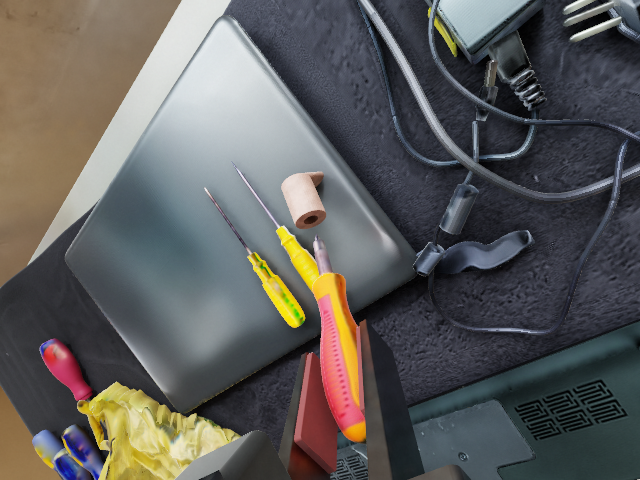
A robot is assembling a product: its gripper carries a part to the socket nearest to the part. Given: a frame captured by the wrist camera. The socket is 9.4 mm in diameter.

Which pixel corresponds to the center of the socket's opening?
(311, 219)

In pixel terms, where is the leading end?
(316, 234)

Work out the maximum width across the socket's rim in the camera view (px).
15 px

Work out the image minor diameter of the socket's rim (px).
7 px

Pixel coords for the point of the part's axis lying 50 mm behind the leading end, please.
(333, 301)

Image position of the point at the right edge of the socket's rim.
(318, 217)

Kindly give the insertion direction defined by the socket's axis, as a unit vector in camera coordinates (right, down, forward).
[-0.34, -0.84, 0.42]

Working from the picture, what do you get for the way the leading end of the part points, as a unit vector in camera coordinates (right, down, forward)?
[-0.18, -0.72, 0.67]

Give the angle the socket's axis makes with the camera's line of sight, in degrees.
61°

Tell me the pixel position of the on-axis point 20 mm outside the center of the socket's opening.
(322, 247)

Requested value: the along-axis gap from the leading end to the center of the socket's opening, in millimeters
8 mm

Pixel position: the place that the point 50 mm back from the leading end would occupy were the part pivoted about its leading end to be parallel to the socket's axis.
(346, 307)

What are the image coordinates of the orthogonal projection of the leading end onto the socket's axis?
(315, 230)

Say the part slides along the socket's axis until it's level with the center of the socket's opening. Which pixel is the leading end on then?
(312, 224)

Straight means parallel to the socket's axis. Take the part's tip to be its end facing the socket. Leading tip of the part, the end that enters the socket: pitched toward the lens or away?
Away

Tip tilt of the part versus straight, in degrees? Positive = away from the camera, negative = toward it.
+17°

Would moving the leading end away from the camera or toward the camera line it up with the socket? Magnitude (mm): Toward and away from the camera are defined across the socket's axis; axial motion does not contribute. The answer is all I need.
Toward, 6 mm

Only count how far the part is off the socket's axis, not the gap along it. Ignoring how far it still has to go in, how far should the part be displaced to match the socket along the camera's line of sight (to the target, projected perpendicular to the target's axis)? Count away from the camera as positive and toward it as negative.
-6 mm

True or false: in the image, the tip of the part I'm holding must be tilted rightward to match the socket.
False

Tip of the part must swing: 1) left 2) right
1

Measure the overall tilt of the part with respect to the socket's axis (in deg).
18°
